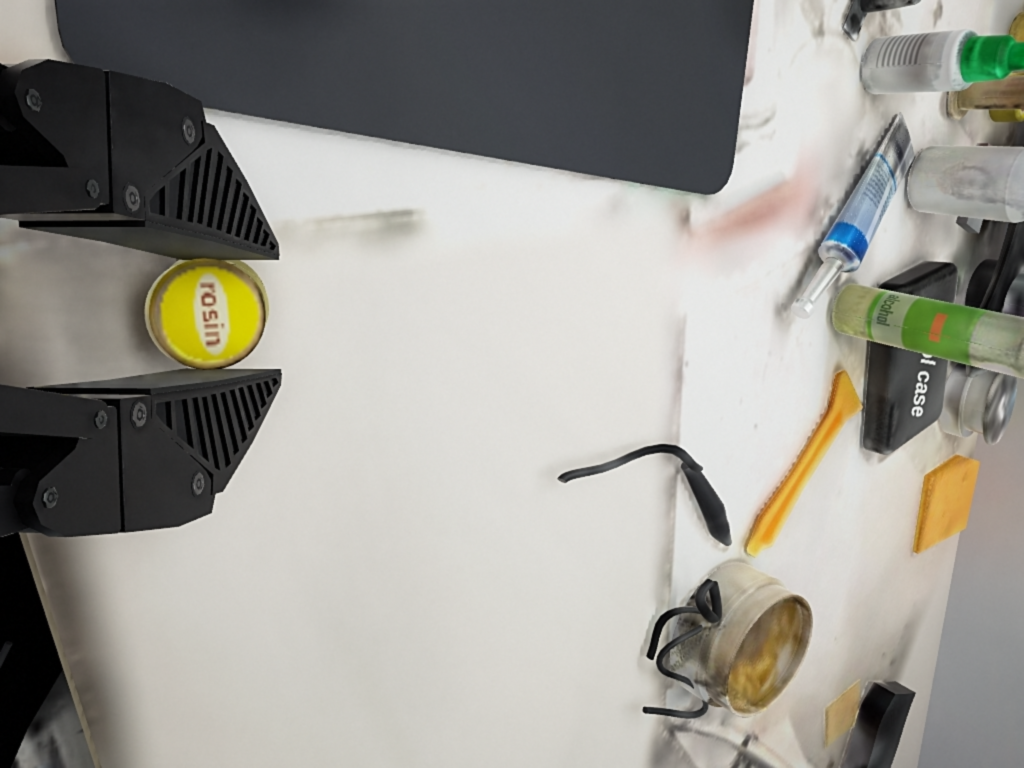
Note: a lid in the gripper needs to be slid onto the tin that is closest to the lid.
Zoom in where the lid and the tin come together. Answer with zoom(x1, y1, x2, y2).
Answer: zoom(70, 190, 300, 420)
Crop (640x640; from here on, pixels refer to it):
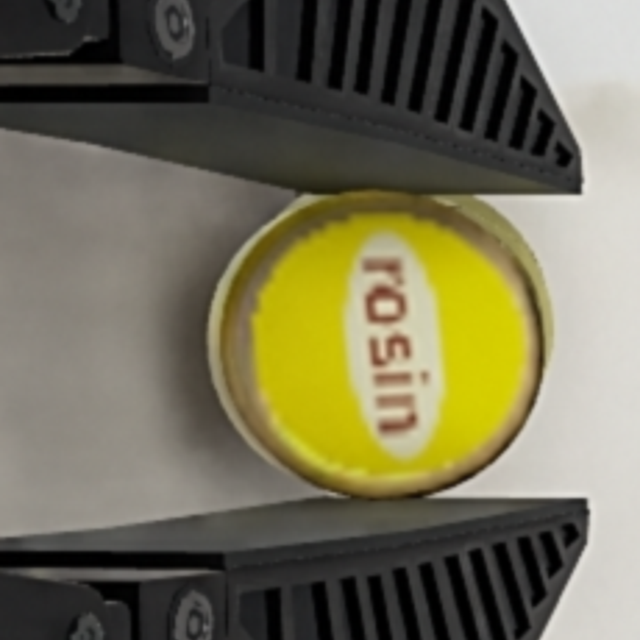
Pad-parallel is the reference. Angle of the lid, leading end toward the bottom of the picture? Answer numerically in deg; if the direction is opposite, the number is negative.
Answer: -0.1
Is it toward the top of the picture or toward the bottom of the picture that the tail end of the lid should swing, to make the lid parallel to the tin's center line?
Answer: Down
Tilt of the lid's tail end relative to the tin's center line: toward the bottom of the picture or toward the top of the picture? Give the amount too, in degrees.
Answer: Up, 11.0 degrees
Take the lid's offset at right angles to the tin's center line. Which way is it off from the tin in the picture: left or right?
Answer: Left
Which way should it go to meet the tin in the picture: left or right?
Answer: Right
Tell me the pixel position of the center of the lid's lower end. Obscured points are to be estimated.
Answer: (373, 347)
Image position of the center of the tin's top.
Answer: (424, 332)
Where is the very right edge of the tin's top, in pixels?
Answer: (555, 316)
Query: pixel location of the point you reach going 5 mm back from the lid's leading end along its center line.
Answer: (385, 346)
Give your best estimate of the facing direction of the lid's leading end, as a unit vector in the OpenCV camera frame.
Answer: [-0.57, -0.06, 0.82]
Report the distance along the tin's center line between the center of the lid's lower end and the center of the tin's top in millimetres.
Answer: 4.7 mm
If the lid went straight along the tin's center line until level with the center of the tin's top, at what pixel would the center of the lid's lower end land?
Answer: (361, 338)
